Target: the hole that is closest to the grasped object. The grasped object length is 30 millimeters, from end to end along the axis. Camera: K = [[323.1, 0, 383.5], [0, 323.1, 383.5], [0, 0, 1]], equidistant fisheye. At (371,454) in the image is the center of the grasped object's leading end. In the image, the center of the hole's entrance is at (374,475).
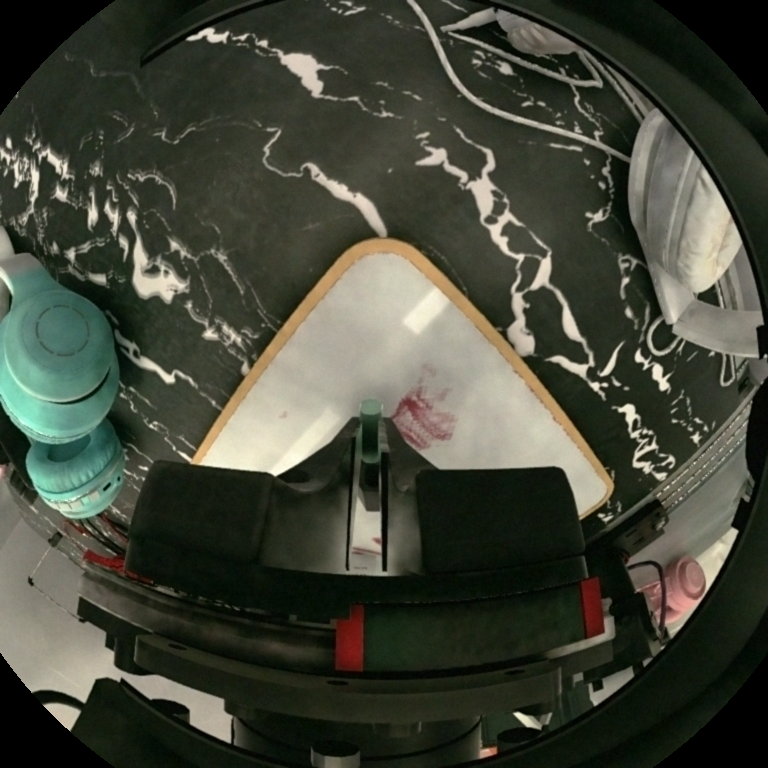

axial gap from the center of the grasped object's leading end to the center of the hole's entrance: 21 mm
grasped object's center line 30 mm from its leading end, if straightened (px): (366,416)

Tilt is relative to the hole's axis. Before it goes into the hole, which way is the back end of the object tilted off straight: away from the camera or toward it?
The back end is tilted 12° away from the camera.

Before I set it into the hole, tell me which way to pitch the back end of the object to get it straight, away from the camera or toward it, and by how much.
Toward the camera by 12°

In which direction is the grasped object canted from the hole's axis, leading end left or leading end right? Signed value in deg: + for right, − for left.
-5

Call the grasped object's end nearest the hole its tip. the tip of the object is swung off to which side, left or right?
left
